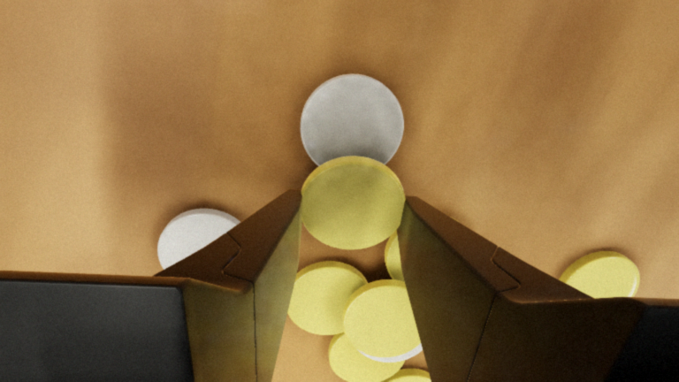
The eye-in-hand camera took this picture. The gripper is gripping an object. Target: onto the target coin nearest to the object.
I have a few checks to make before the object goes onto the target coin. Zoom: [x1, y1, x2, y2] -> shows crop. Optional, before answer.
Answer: [220, 10, 550, 340]
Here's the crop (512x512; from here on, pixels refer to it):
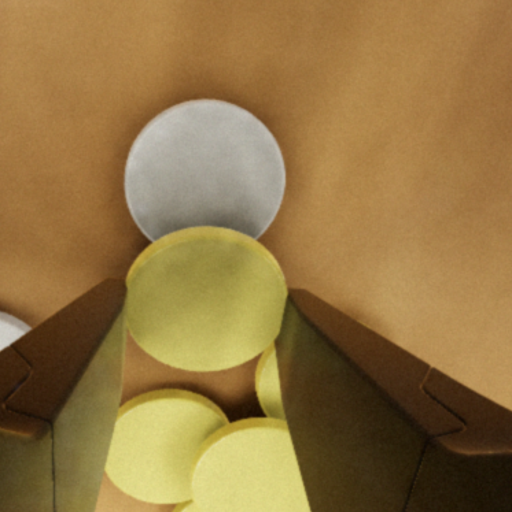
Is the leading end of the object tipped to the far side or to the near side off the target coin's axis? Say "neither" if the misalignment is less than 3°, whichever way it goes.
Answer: near side
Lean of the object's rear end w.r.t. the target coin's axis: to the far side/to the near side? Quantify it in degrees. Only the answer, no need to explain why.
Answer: far side, 7°
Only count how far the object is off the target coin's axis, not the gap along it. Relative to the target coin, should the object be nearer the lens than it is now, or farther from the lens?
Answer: Nearer
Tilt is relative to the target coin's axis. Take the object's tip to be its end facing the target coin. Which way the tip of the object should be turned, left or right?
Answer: It should be turned to the left.
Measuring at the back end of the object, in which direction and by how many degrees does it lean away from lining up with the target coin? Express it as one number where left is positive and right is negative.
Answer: +6°
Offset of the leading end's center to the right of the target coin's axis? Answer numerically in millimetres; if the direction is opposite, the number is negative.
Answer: -6.1
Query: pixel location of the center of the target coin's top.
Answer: (205, 185)
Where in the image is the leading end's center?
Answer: (204, 297)
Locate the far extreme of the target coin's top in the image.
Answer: (227, 257)
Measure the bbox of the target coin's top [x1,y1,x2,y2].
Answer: [123, 101, 286, 260]
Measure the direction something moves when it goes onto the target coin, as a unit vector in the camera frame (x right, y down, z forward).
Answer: [-0.08, -0.40, 0.91]
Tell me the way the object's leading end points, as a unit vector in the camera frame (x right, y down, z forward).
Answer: [-0.01, -0.53, 0.85]
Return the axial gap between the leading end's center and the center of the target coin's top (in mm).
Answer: 7.4 mm
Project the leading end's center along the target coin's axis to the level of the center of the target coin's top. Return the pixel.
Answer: (200, 280)
